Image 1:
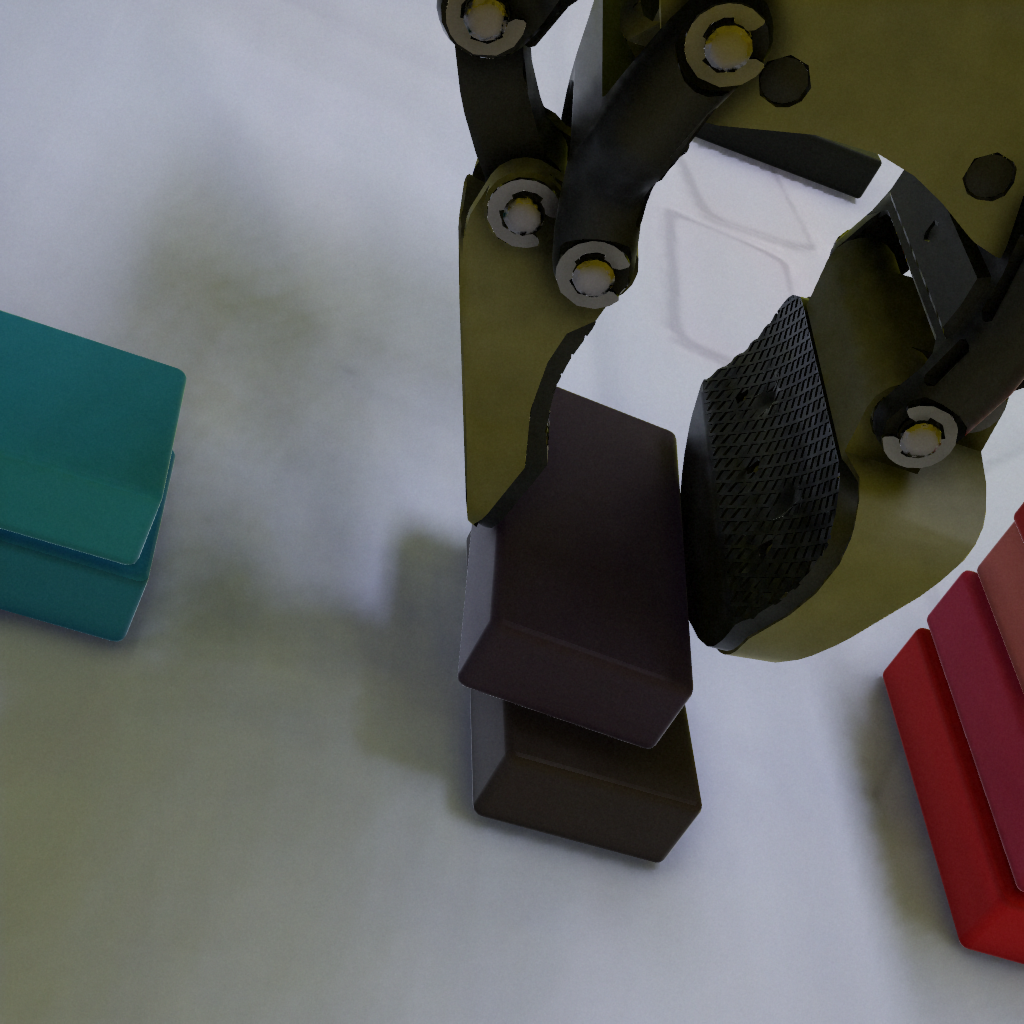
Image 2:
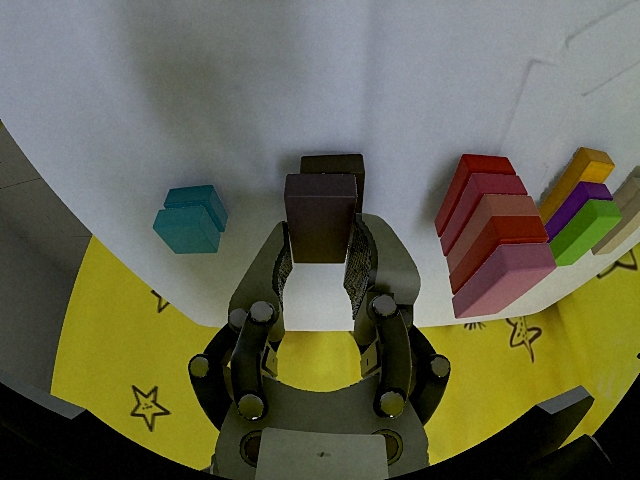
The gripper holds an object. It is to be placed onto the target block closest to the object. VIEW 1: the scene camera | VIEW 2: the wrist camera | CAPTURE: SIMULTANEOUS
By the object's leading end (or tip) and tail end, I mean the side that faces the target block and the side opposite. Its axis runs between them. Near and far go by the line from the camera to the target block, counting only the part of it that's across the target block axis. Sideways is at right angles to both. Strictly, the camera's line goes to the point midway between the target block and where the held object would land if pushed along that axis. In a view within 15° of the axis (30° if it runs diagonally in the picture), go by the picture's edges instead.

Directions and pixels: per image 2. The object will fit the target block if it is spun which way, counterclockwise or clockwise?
counterclockwise
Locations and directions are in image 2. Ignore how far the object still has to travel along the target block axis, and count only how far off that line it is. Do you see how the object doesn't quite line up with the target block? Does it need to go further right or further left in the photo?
It needs to go further right.
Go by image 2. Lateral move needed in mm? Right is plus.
7.2 mm
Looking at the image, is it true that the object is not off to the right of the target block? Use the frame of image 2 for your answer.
Yes
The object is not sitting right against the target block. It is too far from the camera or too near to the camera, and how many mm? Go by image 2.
Too near to the camera, by 4.8 mm.
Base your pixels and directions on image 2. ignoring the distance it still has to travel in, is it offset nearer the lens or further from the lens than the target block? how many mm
nearer the lens, 4.8 mm
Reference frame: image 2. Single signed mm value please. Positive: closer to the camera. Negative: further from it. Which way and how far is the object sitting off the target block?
4.8
